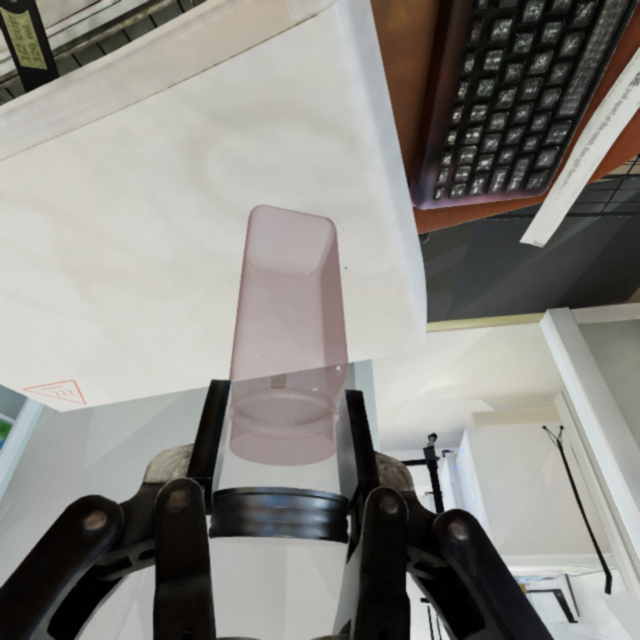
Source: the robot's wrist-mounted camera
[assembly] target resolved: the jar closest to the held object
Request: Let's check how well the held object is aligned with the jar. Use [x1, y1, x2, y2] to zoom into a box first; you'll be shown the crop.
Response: [170, 410, 360, 600]
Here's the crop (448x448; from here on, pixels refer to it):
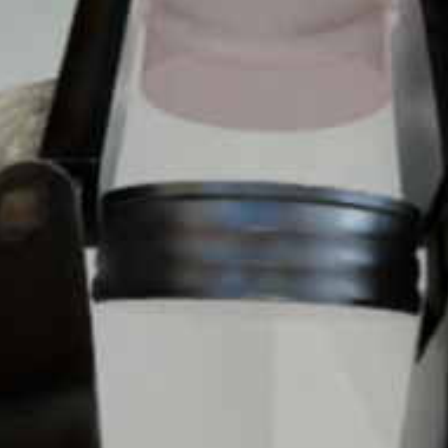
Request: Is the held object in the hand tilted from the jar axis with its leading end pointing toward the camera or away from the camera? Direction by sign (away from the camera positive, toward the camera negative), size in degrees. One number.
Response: -4
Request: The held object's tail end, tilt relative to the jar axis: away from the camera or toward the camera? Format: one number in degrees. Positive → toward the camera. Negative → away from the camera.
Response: -4
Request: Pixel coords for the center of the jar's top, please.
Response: (268, 94)
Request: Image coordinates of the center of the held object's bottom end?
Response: (261, 210)
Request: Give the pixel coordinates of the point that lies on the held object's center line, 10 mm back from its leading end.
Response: (254, 294)
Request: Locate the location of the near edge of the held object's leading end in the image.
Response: (263, 181)
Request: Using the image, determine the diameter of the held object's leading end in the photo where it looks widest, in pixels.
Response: 327 px
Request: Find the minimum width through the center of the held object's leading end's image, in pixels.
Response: 50 px
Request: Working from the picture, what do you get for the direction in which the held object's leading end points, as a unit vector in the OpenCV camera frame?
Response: [0.03, -0.84, 0.55]
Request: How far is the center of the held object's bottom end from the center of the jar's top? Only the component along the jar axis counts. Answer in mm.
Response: 15.9 mm
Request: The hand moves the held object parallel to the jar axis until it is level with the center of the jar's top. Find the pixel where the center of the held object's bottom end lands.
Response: (268, 93)
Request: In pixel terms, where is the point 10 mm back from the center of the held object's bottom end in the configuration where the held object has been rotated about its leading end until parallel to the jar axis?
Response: (256, 294)
